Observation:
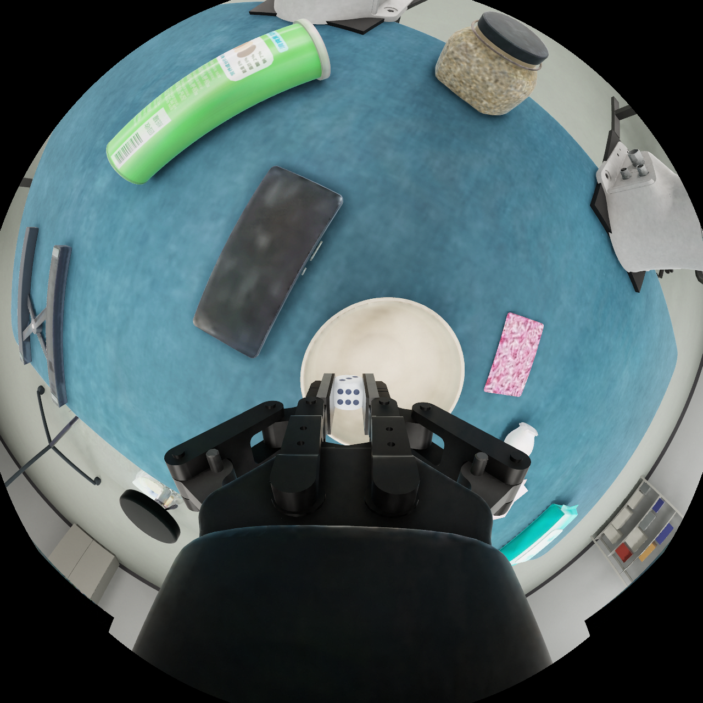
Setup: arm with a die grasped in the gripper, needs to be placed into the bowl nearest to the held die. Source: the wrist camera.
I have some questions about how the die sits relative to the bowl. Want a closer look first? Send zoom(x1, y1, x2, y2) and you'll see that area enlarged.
zoom(140, 120, 530, 510)
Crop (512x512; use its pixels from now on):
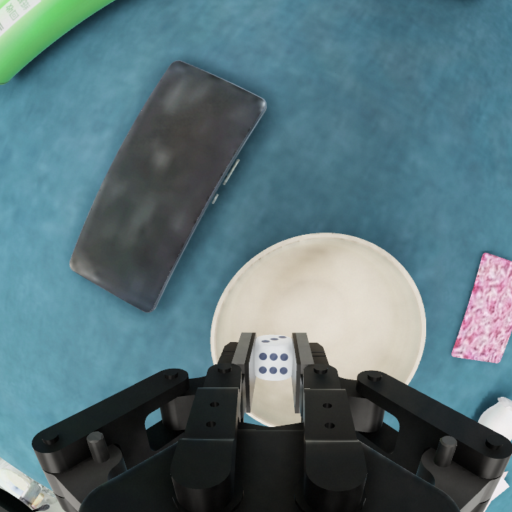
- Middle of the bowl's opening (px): (323, 347)
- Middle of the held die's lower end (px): (273, 350)
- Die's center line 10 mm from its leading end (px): (273, 357)
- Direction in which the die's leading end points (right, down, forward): [-0.02, -0.19, 0.98]
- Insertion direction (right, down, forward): [-0.03, -0.28, 0.96]
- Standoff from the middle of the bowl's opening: 4 mm
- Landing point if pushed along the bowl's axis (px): (273, 347)
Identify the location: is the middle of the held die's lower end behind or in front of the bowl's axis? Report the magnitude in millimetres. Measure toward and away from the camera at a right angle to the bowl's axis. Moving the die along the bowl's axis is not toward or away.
In front, 6 mm
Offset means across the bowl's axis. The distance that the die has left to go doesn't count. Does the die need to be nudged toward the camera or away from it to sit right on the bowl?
Away from it
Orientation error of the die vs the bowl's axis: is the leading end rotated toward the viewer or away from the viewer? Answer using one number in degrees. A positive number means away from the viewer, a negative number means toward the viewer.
5
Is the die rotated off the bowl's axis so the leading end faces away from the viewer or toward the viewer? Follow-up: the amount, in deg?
Away, 5 deg
